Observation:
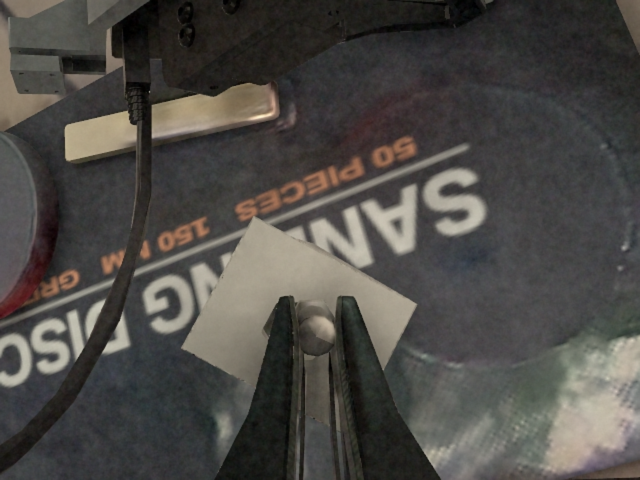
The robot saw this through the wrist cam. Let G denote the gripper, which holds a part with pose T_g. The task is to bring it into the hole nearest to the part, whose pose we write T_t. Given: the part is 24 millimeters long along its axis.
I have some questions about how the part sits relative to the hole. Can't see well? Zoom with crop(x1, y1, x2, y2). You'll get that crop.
crop(210, 230, 400, 420)
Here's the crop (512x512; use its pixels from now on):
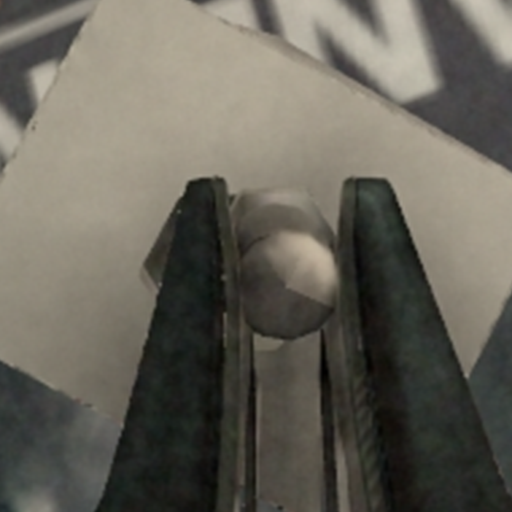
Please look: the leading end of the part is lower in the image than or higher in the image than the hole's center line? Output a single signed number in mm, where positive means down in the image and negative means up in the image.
-4
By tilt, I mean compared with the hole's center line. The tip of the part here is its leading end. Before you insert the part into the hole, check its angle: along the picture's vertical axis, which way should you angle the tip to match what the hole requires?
Down
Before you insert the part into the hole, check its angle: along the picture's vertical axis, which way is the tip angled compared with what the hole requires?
Up
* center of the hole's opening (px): (229, 272)
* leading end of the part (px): (273, 240)
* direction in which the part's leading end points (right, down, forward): [-0.07, -0.03, 1.00]
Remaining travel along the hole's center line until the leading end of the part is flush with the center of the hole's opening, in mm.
Can't tell exactly from nearly end-on: about 0 to 17 mm. A side view would settle it.
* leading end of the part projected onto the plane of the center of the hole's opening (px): (269, 236)
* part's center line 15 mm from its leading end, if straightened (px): (282, 252)
